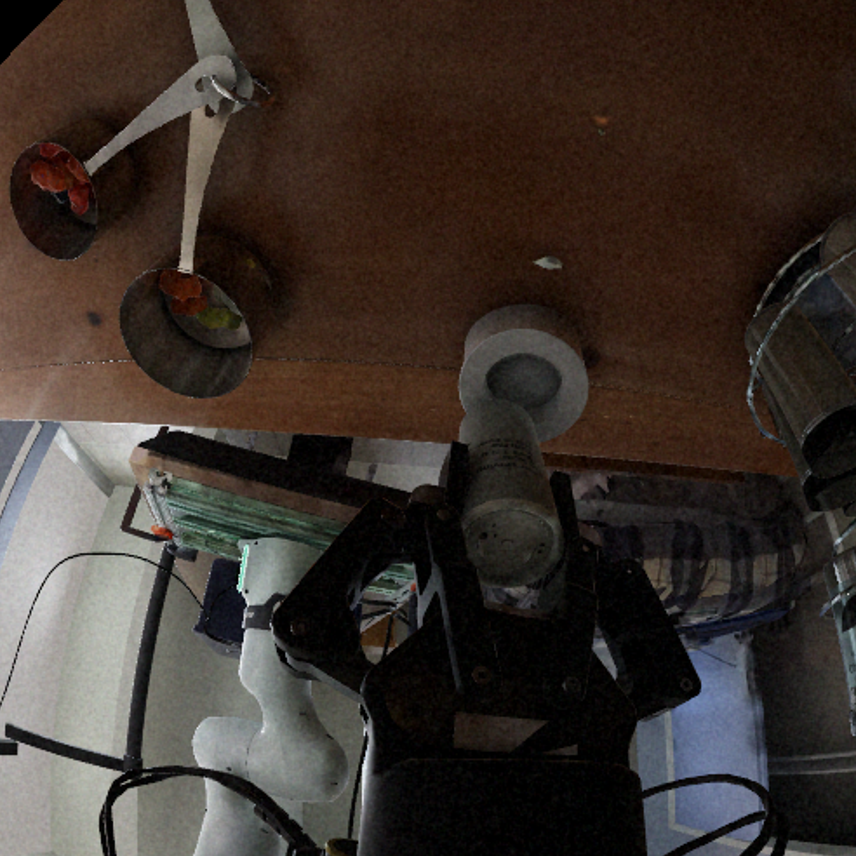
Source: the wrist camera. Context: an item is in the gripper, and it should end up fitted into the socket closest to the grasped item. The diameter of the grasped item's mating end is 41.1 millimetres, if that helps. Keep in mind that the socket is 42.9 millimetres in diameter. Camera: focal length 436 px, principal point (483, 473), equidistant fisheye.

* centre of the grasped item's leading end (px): (496, 432)
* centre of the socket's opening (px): (523, 390)
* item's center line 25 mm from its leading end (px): (499, 455)
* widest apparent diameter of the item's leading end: 75 px
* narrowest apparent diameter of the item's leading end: 67 px
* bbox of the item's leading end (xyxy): [459, 398, 533, 465]
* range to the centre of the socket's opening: 23.0 cm
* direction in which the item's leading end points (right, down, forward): [-0.02, -0.52, 0.85]
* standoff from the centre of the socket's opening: 5 mm
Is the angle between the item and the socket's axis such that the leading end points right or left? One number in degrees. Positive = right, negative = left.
-6
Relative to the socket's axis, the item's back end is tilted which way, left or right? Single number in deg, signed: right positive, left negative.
6
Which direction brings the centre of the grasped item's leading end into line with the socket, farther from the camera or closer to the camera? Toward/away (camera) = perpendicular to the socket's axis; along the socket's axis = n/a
closer
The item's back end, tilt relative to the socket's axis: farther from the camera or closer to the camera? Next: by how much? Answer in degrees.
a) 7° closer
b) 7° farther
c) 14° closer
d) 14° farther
a
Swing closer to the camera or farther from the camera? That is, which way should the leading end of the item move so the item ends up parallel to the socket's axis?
closer
